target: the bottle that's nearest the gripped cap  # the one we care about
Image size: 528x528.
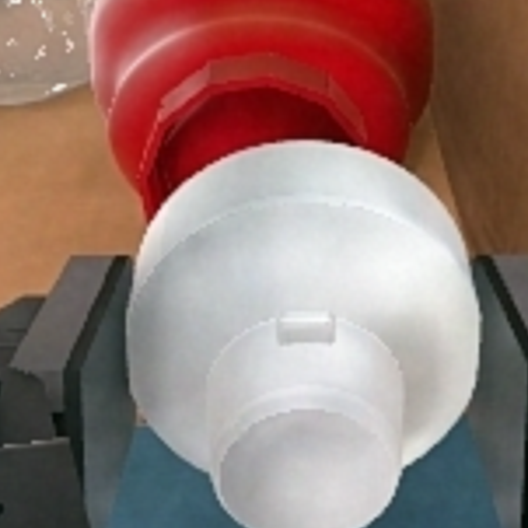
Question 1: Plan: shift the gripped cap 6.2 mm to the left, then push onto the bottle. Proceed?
Not yet. Tilt the gripped cap's back end 7 degrees nearer to the camera, pivoting on its leading end. Then make that move, and push it straight on.
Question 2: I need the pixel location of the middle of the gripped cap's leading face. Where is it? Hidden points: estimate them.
[303, 287]
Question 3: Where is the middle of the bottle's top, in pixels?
[258, 190]
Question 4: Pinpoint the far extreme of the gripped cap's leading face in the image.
[302, 421]
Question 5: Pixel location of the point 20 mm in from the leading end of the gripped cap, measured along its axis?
[305, 385]
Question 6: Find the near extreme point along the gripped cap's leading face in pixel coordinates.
[305, 138]
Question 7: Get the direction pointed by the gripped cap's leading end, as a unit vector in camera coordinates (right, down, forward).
[-0.06, -0.45, 0.89]
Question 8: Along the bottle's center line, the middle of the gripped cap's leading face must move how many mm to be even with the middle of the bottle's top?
34.7 mm
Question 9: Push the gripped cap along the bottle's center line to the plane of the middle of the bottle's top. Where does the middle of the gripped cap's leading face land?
[299, 186]
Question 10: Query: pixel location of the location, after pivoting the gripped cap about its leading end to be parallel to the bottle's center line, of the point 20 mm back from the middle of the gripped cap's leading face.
[306, 366]
